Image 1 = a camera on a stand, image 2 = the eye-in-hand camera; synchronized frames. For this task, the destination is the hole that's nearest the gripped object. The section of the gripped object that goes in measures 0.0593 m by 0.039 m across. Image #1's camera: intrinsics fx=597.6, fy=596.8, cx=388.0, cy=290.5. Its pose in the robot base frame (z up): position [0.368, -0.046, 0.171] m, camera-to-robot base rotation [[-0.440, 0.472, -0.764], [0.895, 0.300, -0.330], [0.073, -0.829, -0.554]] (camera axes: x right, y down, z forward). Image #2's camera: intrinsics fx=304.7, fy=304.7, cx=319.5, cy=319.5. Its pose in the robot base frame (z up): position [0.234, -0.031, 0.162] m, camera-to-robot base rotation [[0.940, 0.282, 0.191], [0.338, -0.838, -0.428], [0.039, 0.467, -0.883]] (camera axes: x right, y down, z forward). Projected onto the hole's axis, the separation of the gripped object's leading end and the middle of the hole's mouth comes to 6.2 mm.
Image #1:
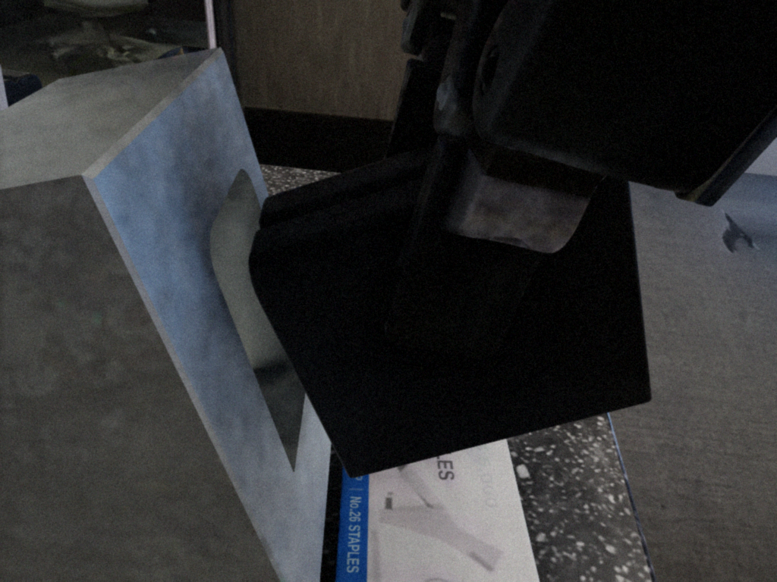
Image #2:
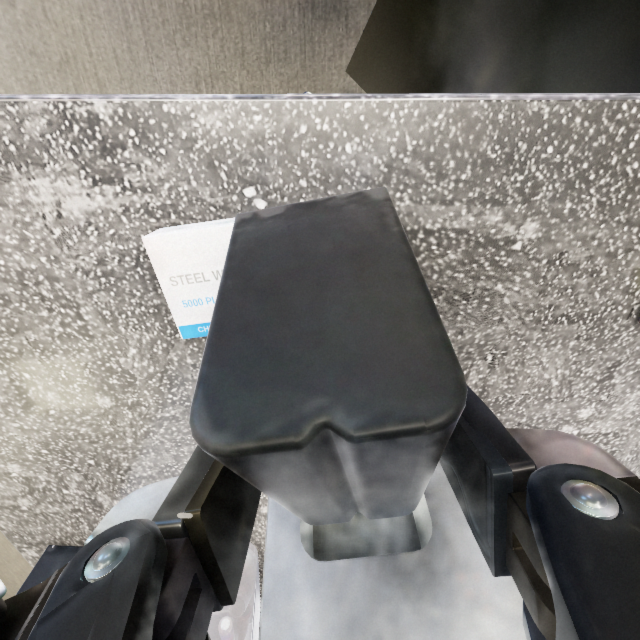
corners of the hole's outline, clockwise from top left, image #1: [244, 159], [310, 360], [294, 473], [202, 242]
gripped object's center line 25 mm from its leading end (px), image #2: [341, 393]
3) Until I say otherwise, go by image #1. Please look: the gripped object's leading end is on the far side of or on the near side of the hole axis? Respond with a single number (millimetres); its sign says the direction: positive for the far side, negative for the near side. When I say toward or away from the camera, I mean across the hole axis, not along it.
5.0
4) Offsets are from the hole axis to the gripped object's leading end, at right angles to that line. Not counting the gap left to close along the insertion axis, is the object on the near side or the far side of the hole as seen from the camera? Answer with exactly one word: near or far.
far
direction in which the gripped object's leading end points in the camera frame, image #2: [0.15, 0.63, 0.76]
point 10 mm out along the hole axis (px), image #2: [353, 439]
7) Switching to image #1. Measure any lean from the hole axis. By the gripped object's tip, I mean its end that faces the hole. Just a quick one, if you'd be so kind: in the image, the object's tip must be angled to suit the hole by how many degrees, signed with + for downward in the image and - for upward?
-7°
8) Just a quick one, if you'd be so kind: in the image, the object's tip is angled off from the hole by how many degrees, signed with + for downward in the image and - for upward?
+7°
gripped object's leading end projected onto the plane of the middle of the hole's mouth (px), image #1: [278, 338]
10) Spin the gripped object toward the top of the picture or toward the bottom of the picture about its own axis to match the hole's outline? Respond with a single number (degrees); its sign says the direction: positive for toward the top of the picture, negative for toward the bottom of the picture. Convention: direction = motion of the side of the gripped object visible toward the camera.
-1
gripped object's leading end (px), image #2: [348, 424]
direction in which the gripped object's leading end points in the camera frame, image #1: [-0.95, 0.28, 0.11]
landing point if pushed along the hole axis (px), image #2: [349, 433]
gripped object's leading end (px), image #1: [304, 334]
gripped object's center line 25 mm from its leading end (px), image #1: [407, 303]
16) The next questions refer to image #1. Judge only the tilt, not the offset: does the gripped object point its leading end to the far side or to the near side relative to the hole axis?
far side
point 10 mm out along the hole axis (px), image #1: [312, 308]
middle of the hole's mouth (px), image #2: [354, 452]
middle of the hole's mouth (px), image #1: [269, 315]
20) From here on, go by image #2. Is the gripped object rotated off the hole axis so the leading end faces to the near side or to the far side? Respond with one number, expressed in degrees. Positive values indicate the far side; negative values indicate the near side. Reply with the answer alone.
7
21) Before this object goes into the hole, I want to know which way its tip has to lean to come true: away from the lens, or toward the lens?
Toward the lens
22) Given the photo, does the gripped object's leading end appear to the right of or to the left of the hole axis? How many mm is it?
1.3 mm left
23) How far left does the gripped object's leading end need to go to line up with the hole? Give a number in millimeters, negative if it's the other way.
-1.3
